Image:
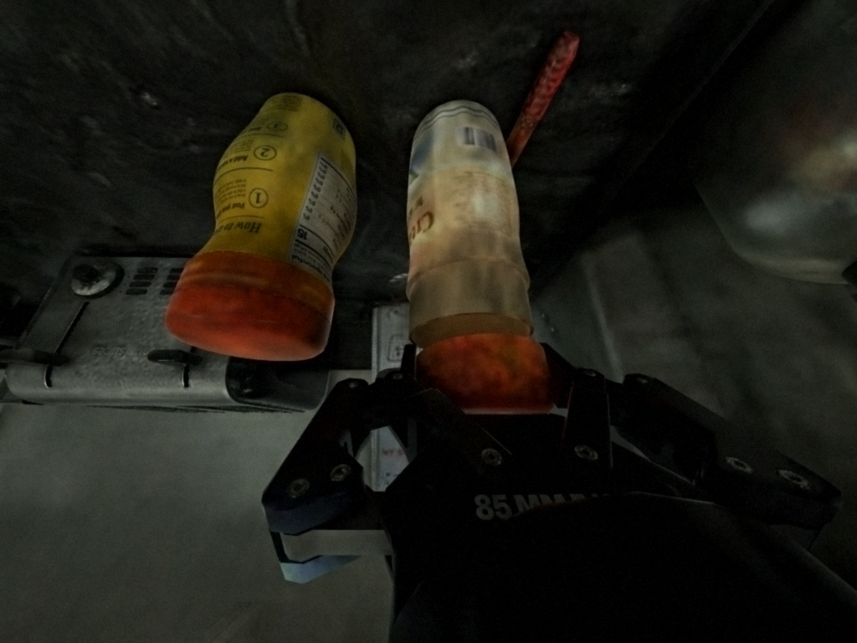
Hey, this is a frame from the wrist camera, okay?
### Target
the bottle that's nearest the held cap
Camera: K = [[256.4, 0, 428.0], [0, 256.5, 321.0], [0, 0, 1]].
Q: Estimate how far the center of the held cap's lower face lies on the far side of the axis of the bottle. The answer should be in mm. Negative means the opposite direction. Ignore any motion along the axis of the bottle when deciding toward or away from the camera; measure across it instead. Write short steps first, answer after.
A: Leading end at (477, 360), bottle at (469, 337)
Gap along the axis ≈ 9.6 mm
Pushed straight on, it lands at (475, 345)
Its miss has a component of 7.4 px to the far side
Scale that way ≈ 0.53 px/mm
Offset = 7.4 / 0.53 = 14.0 mm
So: 14.0
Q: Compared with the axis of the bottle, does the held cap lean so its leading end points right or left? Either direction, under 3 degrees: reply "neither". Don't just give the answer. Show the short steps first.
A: Leading end at (477, 360)
20 mm back along its center line: (480, 393)
If it were straight, that would be at (479, 394)
The difference has a component of 0.9 px right
At about 1.78 px/mm, that's 0.9 / 1.78 = 0.5 mm
Its rear end leans asin(0.5 / 20) = 1° that way, so its leading end points left
So: neither
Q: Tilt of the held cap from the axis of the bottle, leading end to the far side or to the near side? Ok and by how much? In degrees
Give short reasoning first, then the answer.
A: If it were straight, the held cap would be seen about 76° from end-on
It's seen about 70° from end-on
Its rear end leans 76 - 70 = 6° to the near side, so its leading end points to the far side
So: far side, 6 degrees
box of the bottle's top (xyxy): [408, 312, 533, 354]
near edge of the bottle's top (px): (466, 312)
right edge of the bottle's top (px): (533, 334)
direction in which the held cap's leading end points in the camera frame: [-0.01, -0.88, 0.48]
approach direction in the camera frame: [0.00, -0.92, 0.39]
